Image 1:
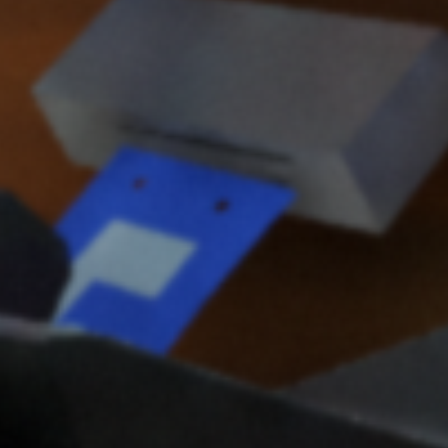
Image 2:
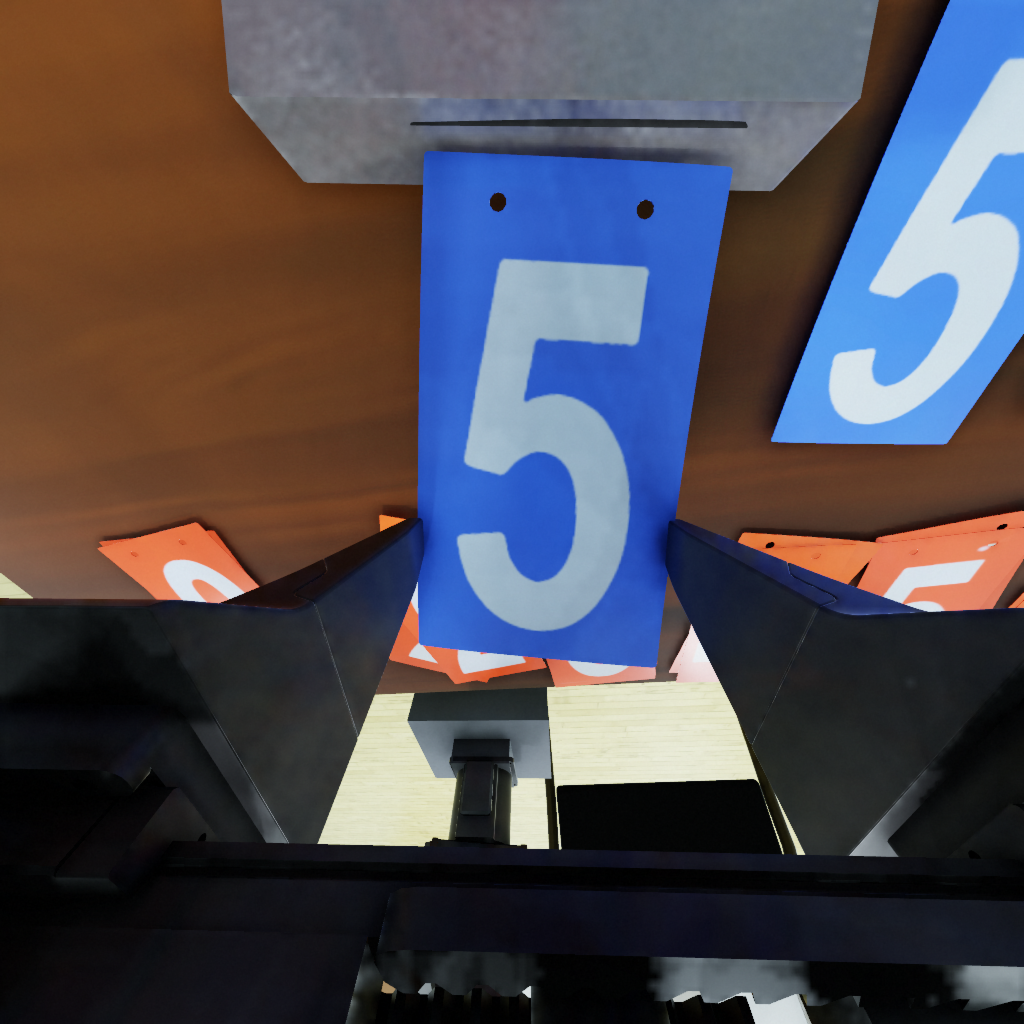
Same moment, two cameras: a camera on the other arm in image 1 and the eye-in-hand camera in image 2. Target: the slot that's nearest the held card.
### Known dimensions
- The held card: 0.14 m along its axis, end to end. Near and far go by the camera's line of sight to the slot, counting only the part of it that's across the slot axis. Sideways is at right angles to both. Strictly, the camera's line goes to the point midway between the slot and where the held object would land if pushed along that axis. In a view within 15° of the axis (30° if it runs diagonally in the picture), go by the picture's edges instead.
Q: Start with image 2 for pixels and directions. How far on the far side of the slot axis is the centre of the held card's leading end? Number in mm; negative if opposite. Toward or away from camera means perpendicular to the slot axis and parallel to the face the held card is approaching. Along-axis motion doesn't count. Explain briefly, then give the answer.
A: Image 2: leading end at (575, 154), slot at (576, 122)
Image 1: leading end at (205, 164), slot at (199, 141)
Let g be the gap along the axis, d the offset away from image 2's camera, and s the offset to the right in image 2
s ≈ 0.4 mm
In image 2 it looks 5.4 mm out along the axis: 0.79 g + 0.61 d = 5.4
In image 1 it looks 5.2 mm across the axis (down is positive): 0.87 d + 0.49 s = 5.2
Solving: g = 2.4 mm, d = 5.8 mm
Answer: 5.8

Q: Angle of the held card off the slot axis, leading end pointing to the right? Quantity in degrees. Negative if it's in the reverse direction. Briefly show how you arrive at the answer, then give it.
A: Leading end at (575, 154)
50 mm back along its center line: (559, 363)
If it were straight, that would be at (562, 364)
The difference has a component of 2.4 px to the left
At about 3.62 px/mm, that's 2.4 / 3.62 = 0.7 mm
Its back end leans asin(0.7 / 50) = 1° that way, so its leading end points to the right
Answer: 1

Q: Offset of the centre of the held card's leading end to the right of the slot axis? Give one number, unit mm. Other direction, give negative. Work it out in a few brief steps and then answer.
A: Leading end at (575, 154), slot at (576, 122)
Gap along the axis ≈ 2.3 mm
Pushed straight in, it lands at (576, 143)
Its miss has a component of 1.8 px to the right
Scale that way ≈ 4.17 px/mm
Offset = 1.8 / 4.17 = 0.4 mm
Answer: 0.4

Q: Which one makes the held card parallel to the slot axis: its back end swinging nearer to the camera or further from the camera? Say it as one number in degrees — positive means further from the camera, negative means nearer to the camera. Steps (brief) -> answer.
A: Leading end at (575, 154)
50 mm back along its center line: (559, 363)
If it were straight, that would be at (562, 364)
The difference has a component of 0.1 px nearer to the camera
At about 0.86 px/mm, that's 0.1 / 0.86 = 0.1 mm
Its back end leans asin(0.1 / 50) = 0° that way
Answer: 0

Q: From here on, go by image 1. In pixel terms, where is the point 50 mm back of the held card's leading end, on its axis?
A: (95, 302)

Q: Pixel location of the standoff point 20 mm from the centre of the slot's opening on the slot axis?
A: (156, 194)

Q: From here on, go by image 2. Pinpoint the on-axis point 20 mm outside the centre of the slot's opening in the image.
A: (569, 219)

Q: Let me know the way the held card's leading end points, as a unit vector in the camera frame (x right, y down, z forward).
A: [0.06, -0.98, -0.18]

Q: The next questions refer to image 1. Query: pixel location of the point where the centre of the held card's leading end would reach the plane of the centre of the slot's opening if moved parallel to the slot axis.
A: (210, 158)
